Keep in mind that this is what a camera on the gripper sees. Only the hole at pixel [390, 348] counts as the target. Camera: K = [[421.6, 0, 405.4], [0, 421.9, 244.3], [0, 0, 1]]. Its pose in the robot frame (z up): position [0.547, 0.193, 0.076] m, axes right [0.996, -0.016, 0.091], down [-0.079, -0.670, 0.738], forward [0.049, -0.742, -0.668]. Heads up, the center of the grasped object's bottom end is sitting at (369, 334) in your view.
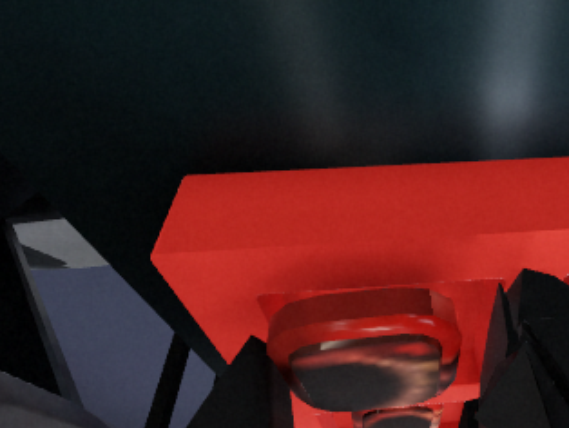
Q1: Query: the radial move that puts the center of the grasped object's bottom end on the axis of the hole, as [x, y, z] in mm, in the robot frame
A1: [3.6, -22.6, 0.0]
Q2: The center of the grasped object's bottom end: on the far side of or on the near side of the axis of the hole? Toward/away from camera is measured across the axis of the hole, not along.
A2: Near side
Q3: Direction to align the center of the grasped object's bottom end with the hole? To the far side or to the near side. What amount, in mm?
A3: Far side, 22.5 mm
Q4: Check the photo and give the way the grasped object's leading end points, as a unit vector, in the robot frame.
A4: [-0.01, 0.07, -1.00]
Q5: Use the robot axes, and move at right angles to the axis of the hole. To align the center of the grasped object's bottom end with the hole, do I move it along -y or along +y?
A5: -y
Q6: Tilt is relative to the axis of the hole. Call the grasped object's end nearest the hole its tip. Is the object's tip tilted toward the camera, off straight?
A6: Yes.
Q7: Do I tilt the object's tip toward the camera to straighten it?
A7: No.
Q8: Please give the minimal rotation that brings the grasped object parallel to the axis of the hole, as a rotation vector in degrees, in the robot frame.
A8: [-4, 0, 0]
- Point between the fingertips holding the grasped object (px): (373, 348)
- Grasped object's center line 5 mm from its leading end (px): (370, 358)
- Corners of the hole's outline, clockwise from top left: (254, 296), (511, 275), (481, 383), (305, 400)
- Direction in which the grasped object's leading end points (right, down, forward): [-0.10, -0.79, 0.61]
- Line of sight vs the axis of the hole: 62 deg
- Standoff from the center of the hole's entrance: 8.6 mm
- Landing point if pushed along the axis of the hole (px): (368, 297)
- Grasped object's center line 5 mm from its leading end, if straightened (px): (370, 357)
